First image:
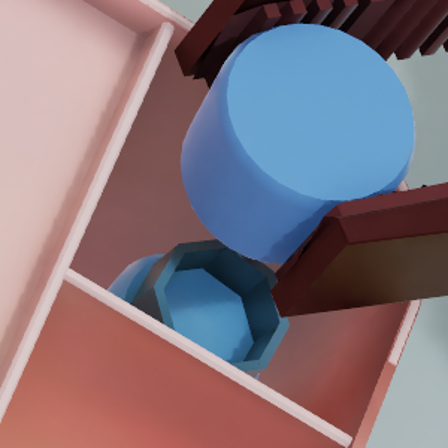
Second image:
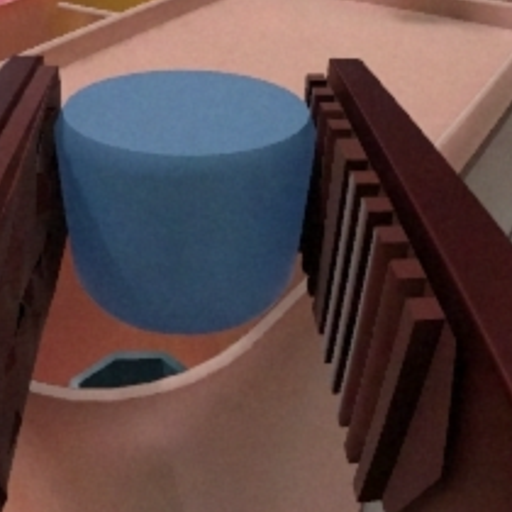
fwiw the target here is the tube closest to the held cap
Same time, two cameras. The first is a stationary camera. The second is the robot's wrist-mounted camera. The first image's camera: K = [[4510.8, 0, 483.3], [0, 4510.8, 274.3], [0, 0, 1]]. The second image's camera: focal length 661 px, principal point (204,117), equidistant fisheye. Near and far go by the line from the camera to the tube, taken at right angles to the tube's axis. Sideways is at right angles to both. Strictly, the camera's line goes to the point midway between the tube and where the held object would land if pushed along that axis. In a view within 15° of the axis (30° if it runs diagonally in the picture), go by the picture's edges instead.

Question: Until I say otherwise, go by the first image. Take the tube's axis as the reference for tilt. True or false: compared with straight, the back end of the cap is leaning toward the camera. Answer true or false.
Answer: true
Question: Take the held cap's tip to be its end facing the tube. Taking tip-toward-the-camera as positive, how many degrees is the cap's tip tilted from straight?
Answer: -2 degrees
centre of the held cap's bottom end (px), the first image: (267,183)
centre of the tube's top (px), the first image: (222,305)
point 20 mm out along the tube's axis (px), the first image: (287,255)
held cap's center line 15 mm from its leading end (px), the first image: (305,132)
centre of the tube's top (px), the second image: (132,400)
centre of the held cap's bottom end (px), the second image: (184,271)
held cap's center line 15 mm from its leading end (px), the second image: (185,156)
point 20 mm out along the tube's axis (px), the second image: (106,296)
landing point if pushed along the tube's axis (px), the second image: (201,392)
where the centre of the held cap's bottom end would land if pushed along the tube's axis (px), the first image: (195,241)
